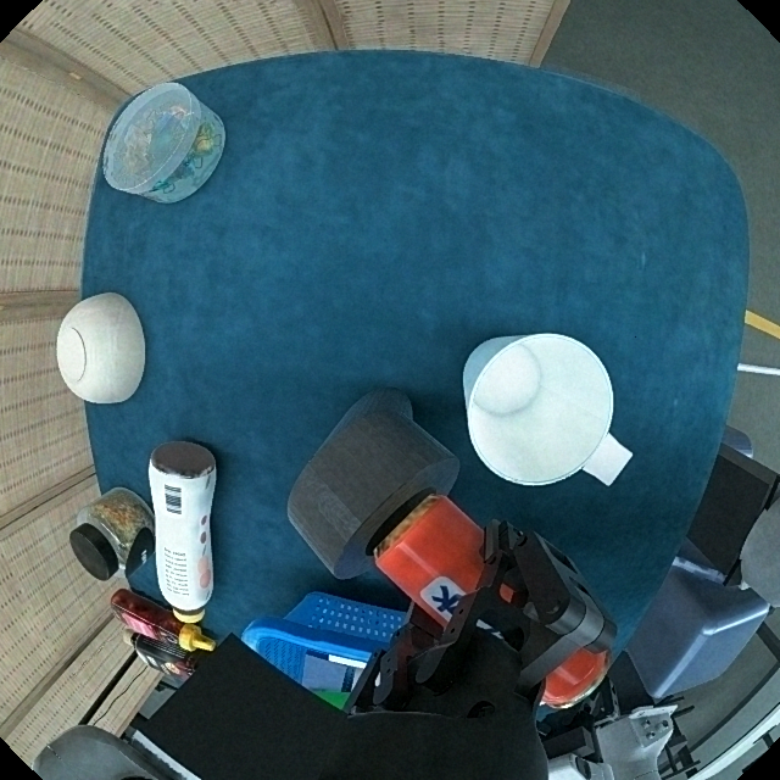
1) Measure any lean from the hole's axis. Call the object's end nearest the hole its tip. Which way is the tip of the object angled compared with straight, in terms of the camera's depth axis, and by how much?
Toward the camera, 13°
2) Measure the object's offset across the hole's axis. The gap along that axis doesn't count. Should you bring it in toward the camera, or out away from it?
Out away from it
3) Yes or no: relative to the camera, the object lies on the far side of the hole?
No
